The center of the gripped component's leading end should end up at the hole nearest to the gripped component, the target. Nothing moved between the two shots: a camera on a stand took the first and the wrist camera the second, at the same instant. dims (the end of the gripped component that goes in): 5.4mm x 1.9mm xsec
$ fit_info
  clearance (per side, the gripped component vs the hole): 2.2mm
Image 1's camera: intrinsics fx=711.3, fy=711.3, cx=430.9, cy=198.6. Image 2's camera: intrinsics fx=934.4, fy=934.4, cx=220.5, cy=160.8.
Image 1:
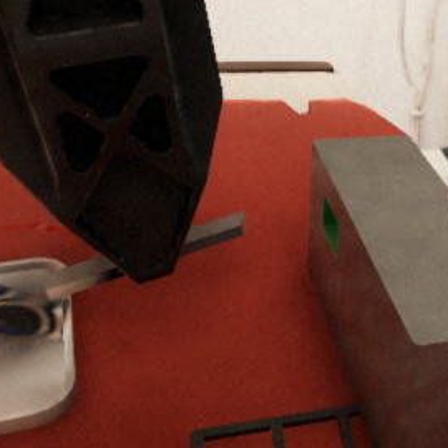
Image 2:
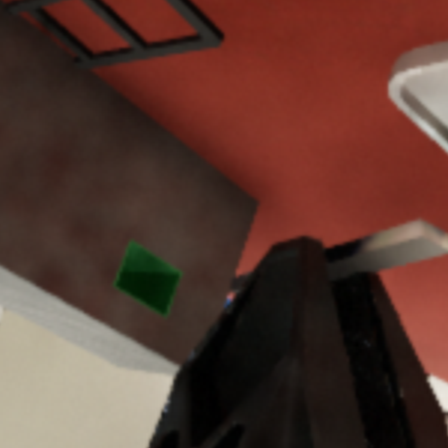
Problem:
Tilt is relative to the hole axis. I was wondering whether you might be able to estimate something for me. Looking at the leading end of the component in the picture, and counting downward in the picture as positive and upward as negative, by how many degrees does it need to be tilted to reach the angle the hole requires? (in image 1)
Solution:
+14°

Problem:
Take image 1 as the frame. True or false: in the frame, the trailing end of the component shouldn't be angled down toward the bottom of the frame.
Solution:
True

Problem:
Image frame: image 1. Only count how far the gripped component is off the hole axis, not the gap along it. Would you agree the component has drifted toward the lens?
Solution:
No

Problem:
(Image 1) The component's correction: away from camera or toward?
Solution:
Toward the camera.

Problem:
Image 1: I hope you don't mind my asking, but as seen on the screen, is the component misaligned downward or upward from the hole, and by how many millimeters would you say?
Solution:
Upward, 2 mm

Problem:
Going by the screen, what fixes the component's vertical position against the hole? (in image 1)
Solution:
Bring it lower
